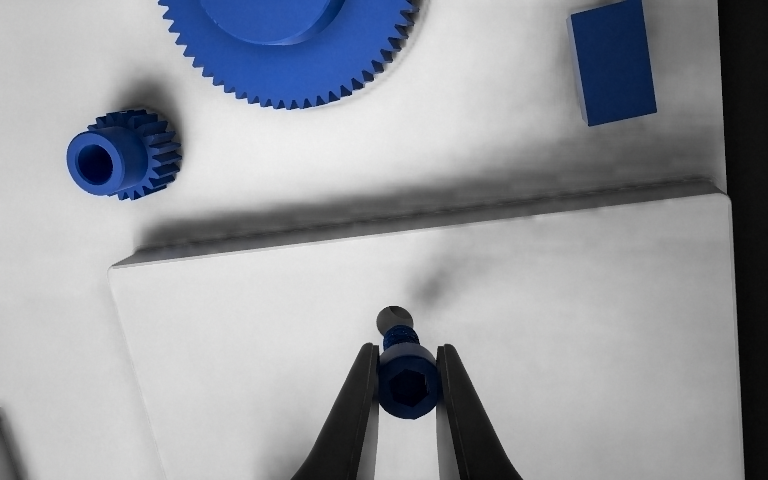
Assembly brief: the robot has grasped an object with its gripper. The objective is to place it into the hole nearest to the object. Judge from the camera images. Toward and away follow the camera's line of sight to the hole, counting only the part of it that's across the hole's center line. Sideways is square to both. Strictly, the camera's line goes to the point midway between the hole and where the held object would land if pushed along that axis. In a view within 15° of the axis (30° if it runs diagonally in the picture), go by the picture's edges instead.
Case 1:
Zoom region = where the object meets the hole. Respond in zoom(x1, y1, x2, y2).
zoom(300, 240, 470, 410)
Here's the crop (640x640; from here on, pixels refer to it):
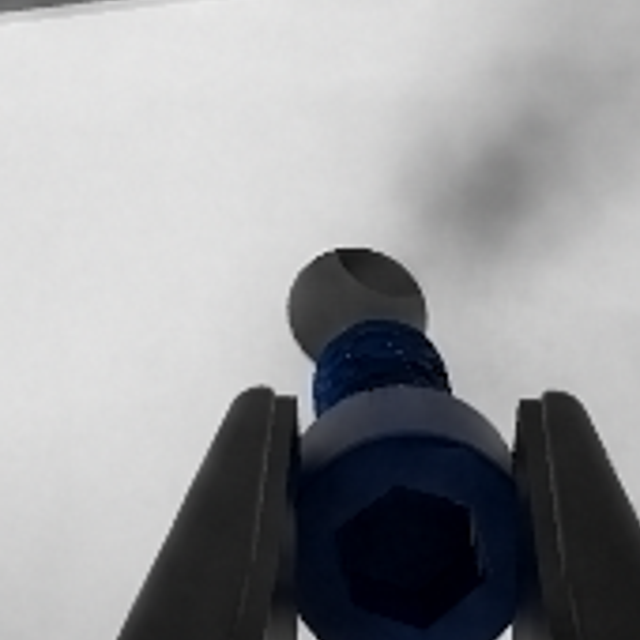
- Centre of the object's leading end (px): (379, 381)
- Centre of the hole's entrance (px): (357, 315)
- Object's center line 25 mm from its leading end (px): (406, 534)
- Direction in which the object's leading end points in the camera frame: [-0.03, -0.15, 0.99]
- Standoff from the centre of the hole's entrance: 8 mm
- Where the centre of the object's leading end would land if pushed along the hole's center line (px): (403, 327)
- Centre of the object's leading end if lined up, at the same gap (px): (330, 368)
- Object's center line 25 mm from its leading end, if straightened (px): (288, 585)
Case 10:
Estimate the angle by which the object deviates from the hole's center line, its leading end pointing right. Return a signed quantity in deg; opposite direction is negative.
-10
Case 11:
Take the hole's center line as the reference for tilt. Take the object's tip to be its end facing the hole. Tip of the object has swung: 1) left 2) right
1
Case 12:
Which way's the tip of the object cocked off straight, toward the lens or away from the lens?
Away
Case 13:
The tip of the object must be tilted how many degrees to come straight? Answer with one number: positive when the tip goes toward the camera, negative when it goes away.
+12°
